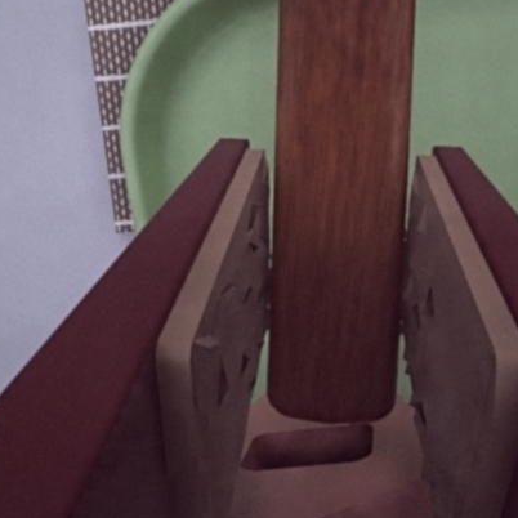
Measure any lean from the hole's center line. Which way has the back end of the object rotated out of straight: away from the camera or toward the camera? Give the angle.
Toward the camera, 8°
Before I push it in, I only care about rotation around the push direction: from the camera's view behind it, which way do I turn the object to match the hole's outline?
Clockwise
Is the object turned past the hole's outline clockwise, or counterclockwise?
counterclockwise
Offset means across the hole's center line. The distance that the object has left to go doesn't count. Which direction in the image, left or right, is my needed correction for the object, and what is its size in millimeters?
Left, 3.9 mm
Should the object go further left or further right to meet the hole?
left
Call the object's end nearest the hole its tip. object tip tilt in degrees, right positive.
-9
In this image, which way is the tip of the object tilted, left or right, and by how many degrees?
Left, 9 degrees
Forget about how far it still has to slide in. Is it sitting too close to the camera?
Yes
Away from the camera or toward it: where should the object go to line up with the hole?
Away from it
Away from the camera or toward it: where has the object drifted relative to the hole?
Toward it
